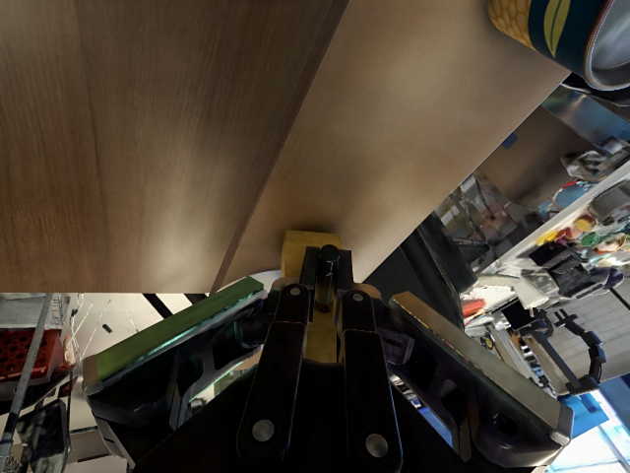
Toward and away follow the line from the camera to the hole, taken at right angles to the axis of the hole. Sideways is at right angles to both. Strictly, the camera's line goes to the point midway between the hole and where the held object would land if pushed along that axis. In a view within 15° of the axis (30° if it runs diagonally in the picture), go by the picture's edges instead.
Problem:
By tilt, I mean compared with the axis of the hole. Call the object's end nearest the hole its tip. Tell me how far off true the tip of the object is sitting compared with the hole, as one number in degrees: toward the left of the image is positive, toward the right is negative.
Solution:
-6°

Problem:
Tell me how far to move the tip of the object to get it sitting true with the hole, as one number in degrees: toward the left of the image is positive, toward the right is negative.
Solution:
6°

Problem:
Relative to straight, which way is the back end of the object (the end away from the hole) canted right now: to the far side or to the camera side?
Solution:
Camera side

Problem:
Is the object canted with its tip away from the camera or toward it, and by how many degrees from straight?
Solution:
Tip away from the camera, 11°

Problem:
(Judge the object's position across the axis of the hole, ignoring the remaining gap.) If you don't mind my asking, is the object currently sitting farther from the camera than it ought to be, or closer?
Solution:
farther

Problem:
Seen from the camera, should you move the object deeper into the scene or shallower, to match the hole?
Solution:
Shallower
